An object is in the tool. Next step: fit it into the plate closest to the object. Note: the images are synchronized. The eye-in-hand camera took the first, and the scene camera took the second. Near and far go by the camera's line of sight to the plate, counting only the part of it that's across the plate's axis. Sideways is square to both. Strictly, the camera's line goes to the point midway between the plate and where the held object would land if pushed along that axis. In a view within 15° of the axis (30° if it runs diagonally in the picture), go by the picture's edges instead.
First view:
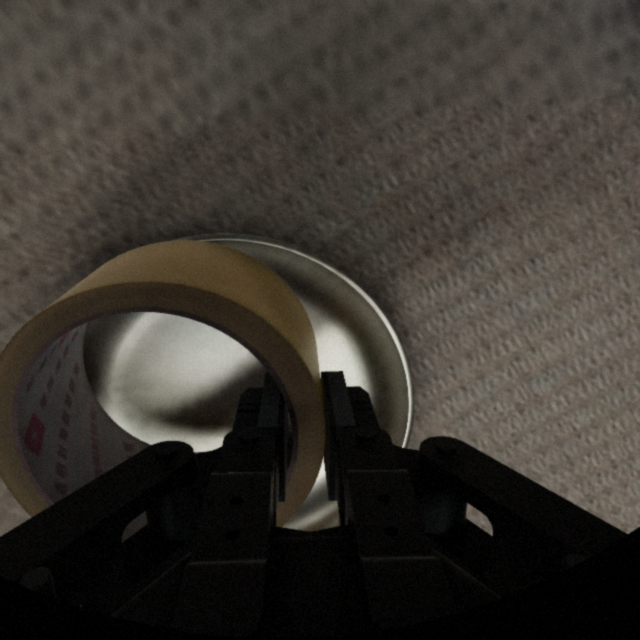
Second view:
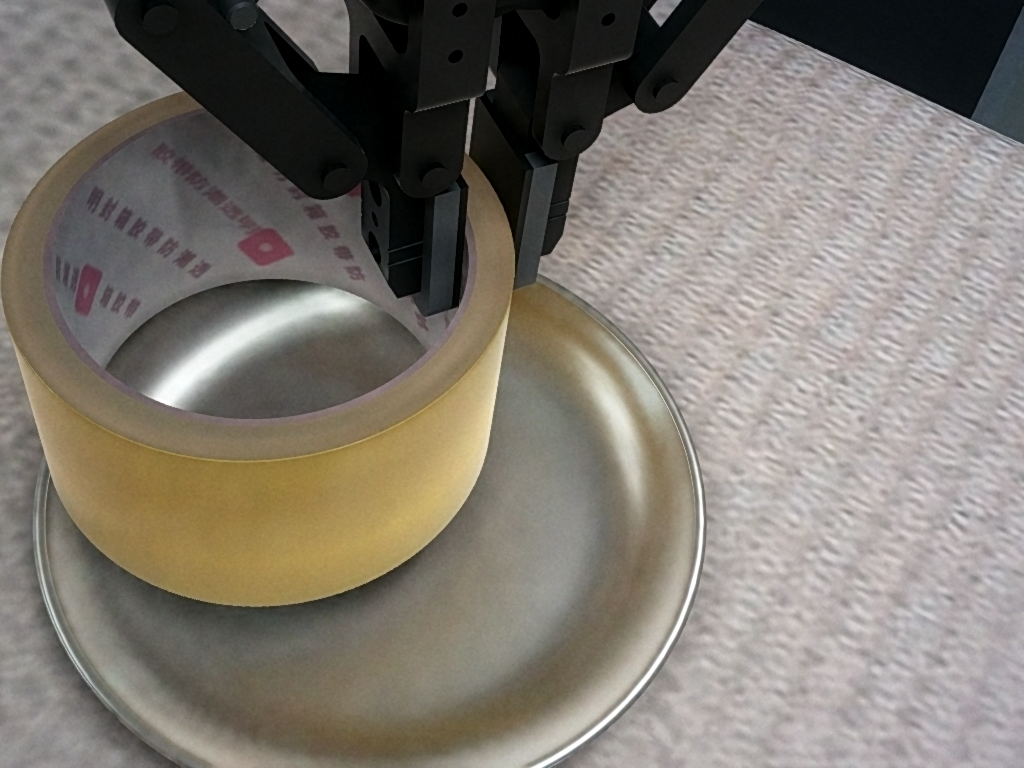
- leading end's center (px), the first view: (189, 362)
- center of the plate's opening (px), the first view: (233, 414)
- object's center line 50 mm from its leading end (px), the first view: (159, 434)
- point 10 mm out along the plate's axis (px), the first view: (230, 428)
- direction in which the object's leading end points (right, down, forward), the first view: [-0.05, -0.33, 0.94]
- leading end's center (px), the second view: (272, 412)
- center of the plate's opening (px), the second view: (377, 484)
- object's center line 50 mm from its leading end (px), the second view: (264, 257)
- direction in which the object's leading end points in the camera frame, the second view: [-0.10, 0.59, 0.80]
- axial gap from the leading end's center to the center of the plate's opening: 3.2 mm
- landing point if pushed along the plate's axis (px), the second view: (273, 420)
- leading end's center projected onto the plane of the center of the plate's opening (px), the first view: (191, 359)

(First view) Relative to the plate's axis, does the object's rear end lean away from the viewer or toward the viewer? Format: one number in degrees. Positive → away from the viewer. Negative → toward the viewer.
-1

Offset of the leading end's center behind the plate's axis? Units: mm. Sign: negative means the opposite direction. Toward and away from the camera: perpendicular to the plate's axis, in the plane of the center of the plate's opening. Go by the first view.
-16.8

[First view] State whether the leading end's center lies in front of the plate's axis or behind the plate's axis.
in front

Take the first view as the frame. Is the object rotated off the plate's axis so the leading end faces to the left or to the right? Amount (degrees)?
left, 1°

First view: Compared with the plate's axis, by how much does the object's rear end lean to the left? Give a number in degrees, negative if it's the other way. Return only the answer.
-1

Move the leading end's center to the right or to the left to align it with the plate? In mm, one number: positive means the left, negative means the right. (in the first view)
-21.5

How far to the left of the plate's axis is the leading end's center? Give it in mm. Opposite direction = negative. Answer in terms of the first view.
+21.5

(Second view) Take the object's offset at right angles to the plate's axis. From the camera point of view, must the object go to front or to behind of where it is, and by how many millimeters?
To front, 17.2 mm

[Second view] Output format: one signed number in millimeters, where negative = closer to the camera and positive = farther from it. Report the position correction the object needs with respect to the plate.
-17.2

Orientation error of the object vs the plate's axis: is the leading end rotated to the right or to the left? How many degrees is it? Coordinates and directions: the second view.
left, 1°

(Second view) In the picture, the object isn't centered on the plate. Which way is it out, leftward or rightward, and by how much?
Leftward, 21.2 mm
